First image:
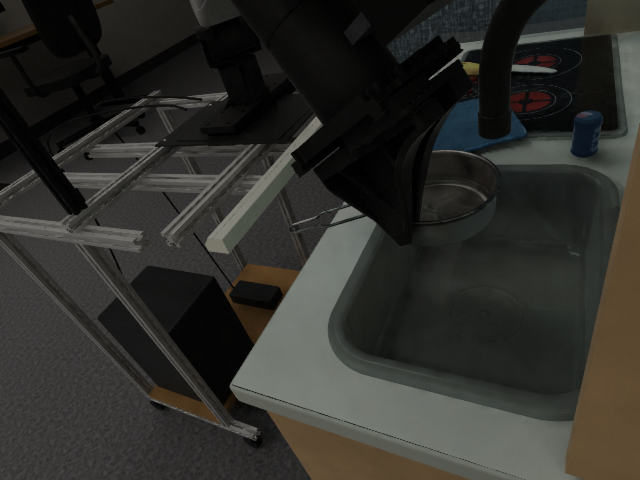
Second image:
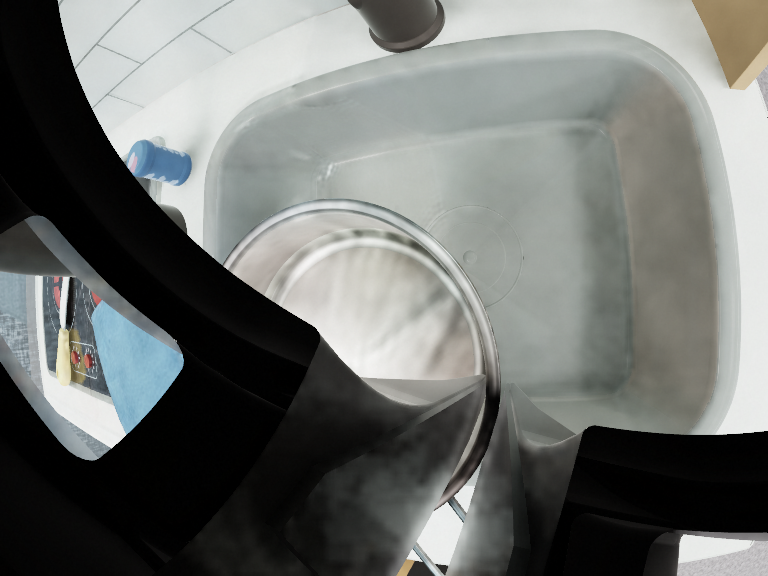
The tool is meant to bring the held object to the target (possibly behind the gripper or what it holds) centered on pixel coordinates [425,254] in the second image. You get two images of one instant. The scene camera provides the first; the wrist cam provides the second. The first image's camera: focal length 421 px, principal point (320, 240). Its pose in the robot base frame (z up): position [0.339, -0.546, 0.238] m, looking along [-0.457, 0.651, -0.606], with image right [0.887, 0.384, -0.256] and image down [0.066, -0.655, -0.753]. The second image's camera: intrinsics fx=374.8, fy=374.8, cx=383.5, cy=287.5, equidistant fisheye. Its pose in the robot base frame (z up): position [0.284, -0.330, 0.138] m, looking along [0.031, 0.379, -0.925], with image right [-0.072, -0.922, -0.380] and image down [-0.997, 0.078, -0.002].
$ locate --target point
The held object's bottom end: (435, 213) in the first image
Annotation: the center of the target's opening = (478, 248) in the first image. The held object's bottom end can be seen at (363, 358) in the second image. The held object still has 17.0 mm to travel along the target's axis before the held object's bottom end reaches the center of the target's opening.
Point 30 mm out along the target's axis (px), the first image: (477, 217)
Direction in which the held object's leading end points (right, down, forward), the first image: [0.26, 0.76, 0.60]
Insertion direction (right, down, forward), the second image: [0.38, 0.00, 0.92]
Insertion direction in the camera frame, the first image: [0.26, 0.75, 0.61]
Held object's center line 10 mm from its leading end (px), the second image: (349, 364)
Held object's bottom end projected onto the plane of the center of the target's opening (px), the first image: (437, 229)

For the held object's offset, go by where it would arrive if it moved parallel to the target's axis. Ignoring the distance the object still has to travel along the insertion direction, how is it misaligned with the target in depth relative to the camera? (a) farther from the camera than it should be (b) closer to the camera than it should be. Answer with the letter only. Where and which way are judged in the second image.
a
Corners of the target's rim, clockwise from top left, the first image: (413, 168), (603, 169), (612, 412), (325, 345)
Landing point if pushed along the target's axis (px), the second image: (382, 351)
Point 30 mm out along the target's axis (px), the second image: (396, 245)
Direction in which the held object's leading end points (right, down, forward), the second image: [0.39, 0.00, 0.92]
